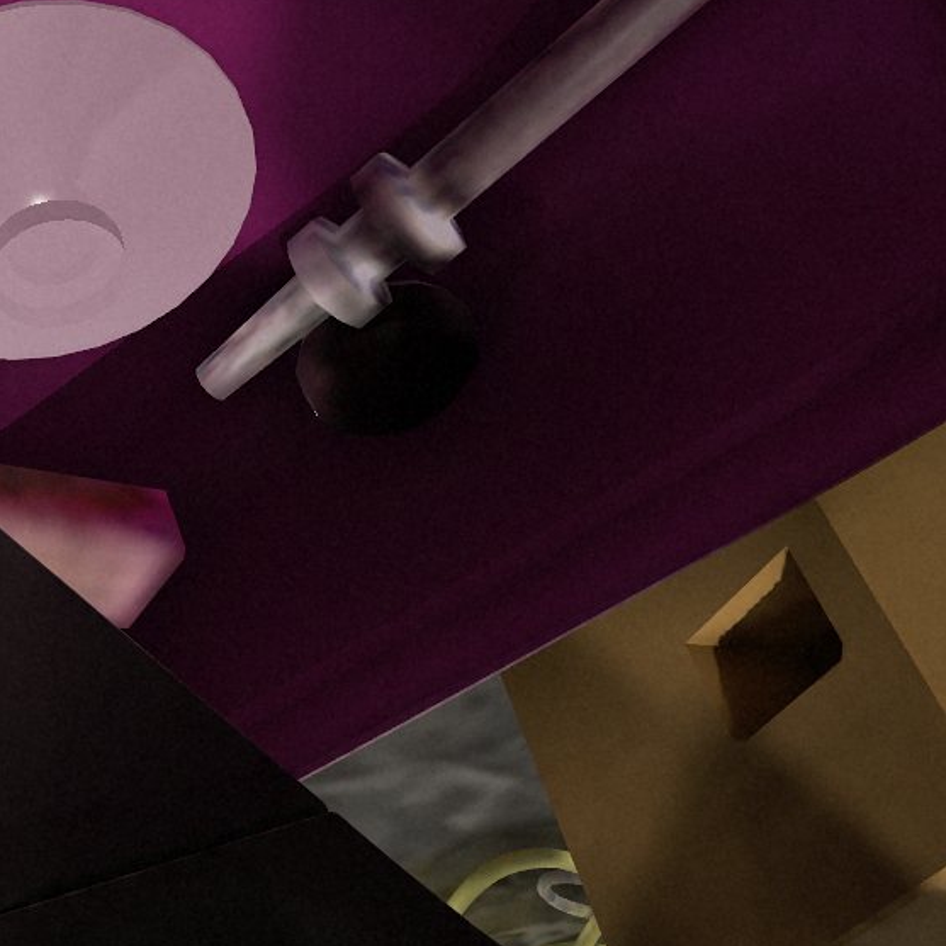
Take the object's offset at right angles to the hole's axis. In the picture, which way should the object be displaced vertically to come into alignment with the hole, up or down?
Down
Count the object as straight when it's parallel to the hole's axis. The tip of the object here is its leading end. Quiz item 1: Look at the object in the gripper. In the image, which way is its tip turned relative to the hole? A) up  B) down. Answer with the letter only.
B
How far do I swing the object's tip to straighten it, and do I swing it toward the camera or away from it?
10°, toward the camera
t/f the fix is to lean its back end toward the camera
false
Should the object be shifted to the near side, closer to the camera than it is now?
No
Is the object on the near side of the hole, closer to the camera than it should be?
Yes
